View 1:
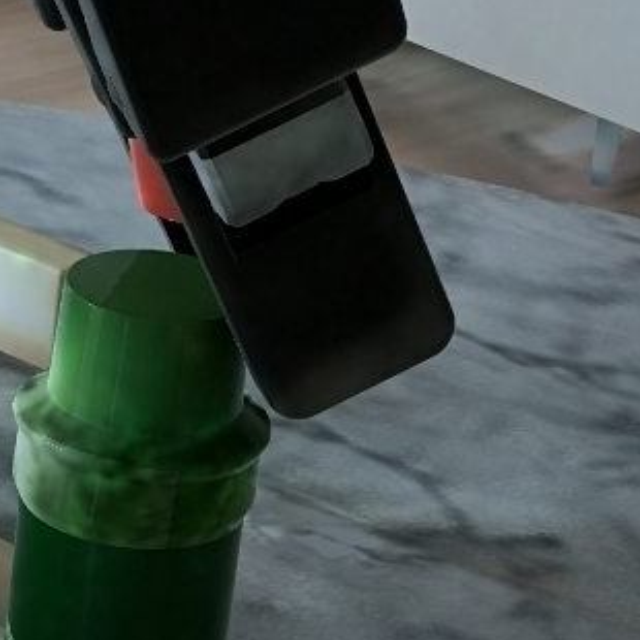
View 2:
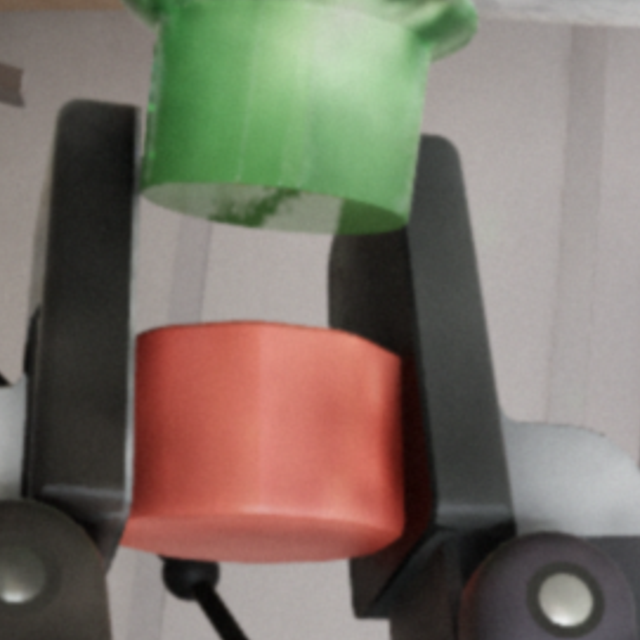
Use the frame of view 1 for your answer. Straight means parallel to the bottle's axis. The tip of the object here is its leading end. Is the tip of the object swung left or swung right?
It's swung right.
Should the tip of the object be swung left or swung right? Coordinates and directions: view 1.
It should be swung left.
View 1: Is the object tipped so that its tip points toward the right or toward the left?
Its tip points toward the right.
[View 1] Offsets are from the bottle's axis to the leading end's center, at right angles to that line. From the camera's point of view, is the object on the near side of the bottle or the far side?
The far side.
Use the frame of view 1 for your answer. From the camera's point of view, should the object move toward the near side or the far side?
Toward the near side.
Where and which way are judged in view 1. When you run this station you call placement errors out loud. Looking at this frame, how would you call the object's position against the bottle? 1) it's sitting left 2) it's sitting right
2
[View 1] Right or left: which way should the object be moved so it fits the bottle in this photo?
left
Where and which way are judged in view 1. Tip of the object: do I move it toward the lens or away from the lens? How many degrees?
Toward the lens, 2°
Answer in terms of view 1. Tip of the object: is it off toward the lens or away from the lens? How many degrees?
Away from the lens, 2°
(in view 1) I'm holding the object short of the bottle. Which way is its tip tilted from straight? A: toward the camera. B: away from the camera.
B
